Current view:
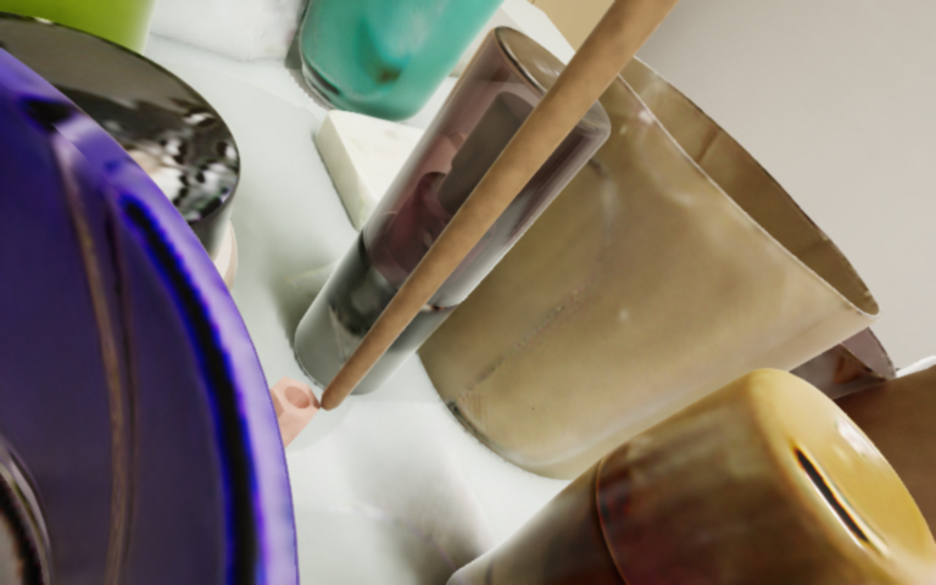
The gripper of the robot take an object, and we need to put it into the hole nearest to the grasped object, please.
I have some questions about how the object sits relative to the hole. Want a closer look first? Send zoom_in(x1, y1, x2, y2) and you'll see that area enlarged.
zoom_in(250, 270, 460, 480)
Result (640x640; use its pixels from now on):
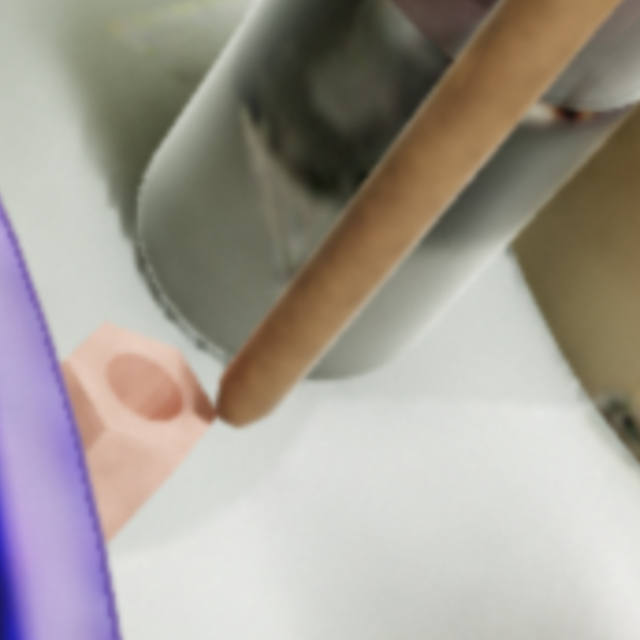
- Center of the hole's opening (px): (145, 386)
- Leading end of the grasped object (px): (234, 411)
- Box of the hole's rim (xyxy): [106, 352, 183, 421]
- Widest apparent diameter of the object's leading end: 60 px
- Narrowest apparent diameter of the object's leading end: 42 px
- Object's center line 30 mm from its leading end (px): (509, 64)
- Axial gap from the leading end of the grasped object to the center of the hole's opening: 1.6 mm
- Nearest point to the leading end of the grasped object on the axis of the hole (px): (161, 368)
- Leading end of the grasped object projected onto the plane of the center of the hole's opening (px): (218, 428)

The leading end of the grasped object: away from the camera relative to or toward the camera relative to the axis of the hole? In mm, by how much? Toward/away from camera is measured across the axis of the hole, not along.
Away, 1.5 mm

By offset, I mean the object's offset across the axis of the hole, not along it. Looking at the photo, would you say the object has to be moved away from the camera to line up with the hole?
No

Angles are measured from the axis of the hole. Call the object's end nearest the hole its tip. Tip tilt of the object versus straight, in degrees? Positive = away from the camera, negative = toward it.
+8°

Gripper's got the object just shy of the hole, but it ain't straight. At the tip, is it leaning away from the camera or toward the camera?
Away
